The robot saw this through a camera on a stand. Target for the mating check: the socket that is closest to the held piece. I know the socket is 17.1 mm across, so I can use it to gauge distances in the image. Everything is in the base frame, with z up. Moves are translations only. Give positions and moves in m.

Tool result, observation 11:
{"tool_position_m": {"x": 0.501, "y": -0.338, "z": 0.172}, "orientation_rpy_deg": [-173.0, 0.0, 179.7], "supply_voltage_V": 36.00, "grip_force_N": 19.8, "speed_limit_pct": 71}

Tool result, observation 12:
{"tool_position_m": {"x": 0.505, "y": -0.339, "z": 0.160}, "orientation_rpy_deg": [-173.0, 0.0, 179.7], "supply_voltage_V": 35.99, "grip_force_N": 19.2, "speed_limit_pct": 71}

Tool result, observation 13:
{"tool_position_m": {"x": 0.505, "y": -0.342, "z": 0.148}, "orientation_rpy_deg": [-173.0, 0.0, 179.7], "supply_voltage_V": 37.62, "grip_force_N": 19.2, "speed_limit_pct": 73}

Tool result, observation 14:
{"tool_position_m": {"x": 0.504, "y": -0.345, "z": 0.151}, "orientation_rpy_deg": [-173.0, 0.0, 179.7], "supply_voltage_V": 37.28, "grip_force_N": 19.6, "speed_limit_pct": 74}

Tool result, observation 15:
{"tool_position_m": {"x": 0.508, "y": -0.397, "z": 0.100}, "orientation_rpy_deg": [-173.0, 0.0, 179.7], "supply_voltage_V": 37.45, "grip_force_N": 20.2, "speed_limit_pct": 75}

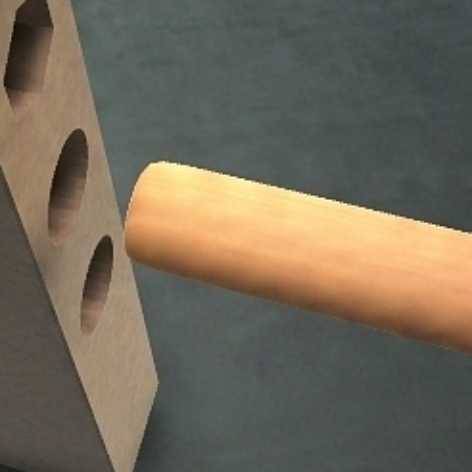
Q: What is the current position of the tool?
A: {"x": 0.508, "y": -0.397, "z": 0.100}

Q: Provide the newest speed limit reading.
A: 75%

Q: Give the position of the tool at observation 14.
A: {"x": 0.504, "y": -0.345, "z": 0.151}
